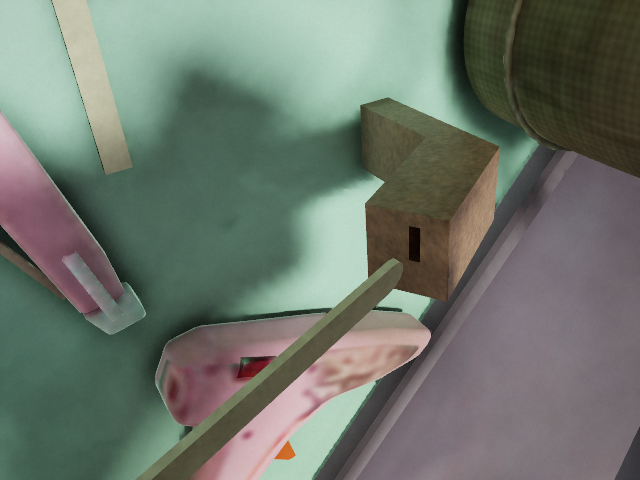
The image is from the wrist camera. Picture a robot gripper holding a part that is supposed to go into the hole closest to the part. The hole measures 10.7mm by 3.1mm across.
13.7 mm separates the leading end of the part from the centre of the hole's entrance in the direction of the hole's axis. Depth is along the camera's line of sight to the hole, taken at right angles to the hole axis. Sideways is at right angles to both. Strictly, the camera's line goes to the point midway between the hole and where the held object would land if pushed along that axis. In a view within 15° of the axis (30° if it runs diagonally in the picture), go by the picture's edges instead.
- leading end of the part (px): [399, 267]
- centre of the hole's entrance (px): [414, 244]
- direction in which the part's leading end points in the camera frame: [0.65, -0.49, 0.58]
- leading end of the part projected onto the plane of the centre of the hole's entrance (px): [419, 239]
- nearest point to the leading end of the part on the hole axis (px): [394, 272]
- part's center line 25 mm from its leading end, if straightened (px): [356, 328]
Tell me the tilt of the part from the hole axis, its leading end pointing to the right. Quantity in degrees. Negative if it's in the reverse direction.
9.6
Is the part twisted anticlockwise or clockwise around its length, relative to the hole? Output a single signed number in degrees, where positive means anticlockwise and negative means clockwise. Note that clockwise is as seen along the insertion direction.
-11.1
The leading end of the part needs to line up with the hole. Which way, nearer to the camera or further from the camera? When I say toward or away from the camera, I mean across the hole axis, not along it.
further
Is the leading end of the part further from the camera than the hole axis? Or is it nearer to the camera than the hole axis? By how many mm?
2.4 mm nearer
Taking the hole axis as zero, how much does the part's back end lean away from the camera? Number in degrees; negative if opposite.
9.1
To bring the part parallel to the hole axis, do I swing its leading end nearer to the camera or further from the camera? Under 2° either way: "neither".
further
